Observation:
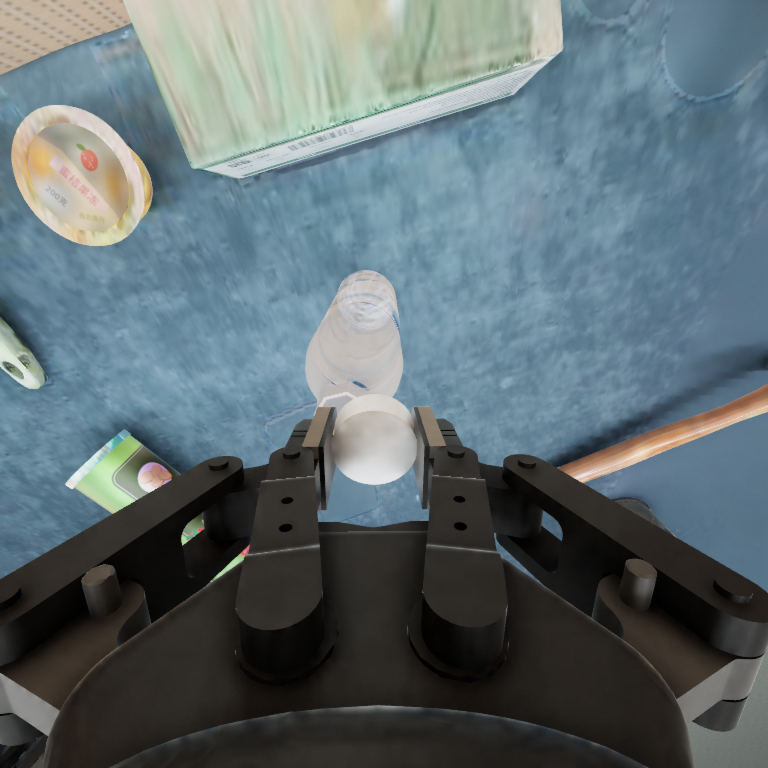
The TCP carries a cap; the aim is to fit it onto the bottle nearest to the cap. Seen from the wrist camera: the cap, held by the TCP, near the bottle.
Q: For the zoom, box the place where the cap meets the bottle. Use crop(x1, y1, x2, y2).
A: crop(280, 330, 490, 540)
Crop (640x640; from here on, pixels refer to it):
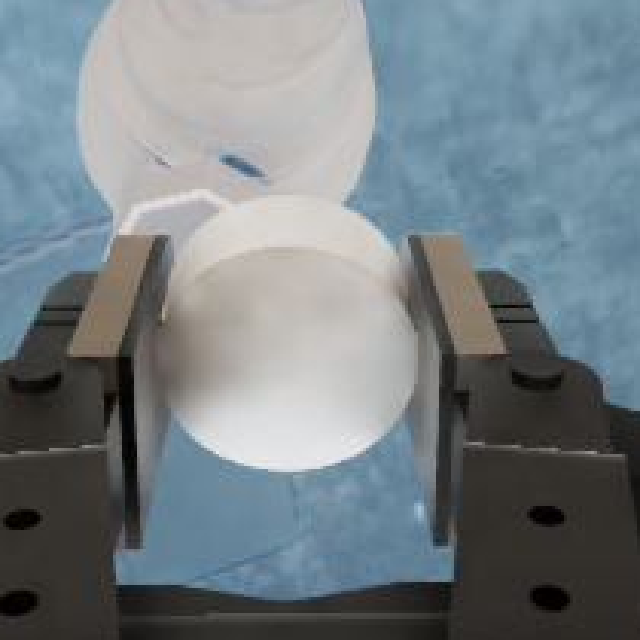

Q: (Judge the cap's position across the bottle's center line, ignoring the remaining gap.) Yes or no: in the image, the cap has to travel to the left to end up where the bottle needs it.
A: Yes

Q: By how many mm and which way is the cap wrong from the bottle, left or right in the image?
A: 12 mm right

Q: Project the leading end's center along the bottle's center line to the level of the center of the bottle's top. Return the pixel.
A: [290, 252]

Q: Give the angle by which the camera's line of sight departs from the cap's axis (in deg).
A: 30°

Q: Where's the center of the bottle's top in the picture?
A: [195, 271]

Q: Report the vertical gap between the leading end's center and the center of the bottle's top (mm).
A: 14 mm

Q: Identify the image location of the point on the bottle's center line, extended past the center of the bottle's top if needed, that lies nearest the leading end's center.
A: [184, 325]

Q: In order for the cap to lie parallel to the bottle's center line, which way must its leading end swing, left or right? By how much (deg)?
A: right, 1°

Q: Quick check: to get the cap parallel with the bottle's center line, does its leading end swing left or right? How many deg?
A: right, 1°

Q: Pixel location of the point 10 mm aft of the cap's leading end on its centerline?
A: [287, 349]

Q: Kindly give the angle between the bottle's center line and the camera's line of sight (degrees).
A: 29°

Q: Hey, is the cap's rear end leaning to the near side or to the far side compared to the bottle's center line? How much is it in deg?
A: 0°

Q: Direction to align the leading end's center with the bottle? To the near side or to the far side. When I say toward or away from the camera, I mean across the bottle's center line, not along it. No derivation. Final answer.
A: far side

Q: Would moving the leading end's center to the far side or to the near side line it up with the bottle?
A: far side

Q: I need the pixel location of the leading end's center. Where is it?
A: [287, 305]

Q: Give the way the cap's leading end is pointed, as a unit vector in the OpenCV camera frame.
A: [-0.02, -0.40, 0.91]
